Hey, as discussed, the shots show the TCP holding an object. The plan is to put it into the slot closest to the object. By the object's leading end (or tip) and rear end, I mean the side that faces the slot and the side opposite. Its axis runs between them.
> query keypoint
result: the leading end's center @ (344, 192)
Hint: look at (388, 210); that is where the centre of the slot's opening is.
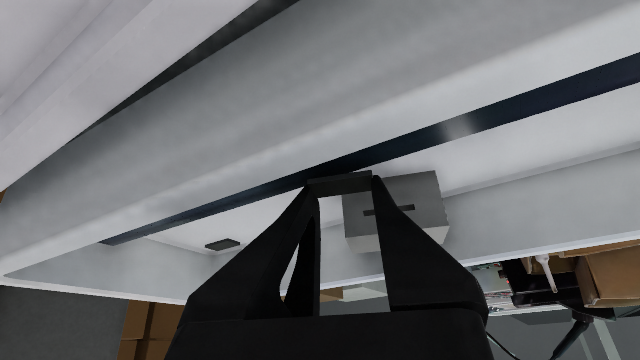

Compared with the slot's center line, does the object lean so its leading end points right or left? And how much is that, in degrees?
1° right

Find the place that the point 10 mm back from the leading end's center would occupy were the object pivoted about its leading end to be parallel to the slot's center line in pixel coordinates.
(341, 182)

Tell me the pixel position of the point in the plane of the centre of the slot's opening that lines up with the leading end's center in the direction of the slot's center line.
(354, 221)

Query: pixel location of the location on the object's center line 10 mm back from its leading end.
(340, 182)

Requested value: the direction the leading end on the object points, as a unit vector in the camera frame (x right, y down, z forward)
[0.23, 0.46, 0.86]

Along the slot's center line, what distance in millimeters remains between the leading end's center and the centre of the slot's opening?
39 mm

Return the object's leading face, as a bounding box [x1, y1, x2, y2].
[315, 185, 375, 198]

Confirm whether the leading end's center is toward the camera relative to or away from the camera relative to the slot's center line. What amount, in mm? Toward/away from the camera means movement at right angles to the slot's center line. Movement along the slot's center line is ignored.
3 mm toward

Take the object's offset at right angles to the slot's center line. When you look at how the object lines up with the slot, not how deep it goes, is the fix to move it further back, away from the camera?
Yes

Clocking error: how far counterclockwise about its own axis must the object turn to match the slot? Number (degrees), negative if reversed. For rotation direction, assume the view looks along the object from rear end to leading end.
1
